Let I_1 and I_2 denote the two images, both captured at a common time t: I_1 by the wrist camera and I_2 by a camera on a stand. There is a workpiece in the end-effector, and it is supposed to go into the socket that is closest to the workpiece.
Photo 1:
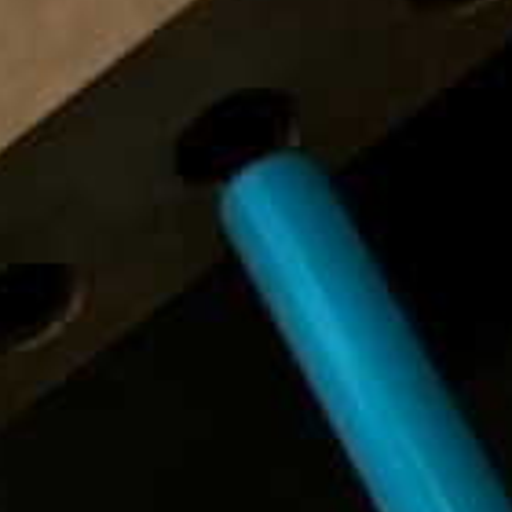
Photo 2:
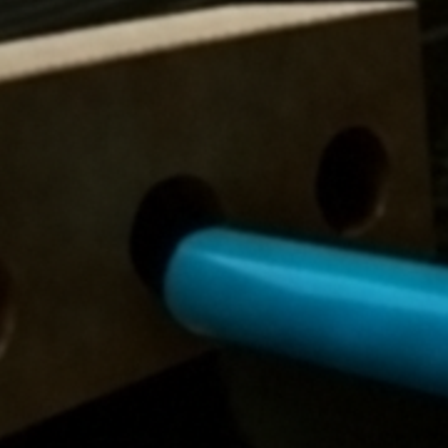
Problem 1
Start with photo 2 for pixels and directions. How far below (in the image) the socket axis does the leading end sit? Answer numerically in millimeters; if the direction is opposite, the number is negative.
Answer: 2.6
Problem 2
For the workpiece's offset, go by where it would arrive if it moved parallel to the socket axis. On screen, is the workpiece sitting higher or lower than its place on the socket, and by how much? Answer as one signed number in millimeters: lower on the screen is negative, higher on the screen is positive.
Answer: -2.6 mm
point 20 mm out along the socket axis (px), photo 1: (370, 373)
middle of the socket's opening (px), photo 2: (180, 237)
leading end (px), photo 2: (198, 278)
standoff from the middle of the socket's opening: 2.1 mm
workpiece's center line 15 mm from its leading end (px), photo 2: (354, 312)
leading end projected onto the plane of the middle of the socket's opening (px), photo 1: (252, 161)
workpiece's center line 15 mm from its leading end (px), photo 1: (362, 359)
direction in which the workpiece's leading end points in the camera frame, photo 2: [-0.79, -0.08, 0.61]
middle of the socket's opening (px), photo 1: (239, 139)
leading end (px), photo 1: (265, 185)
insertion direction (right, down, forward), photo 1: [-0.45, -0.80, 0.40]
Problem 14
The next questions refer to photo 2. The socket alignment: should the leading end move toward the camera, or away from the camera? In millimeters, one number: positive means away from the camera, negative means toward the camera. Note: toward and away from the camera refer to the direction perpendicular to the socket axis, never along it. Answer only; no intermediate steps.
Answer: -0.5
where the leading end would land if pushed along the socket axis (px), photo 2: (179, 274)
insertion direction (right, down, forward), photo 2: [-0.79, -0.08, 0.61]
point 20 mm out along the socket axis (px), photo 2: (392, 275)
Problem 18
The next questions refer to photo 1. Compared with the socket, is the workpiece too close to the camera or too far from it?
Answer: Too far
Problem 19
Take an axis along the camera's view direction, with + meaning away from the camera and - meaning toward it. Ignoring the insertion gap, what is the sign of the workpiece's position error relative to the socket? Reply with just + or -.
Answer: +
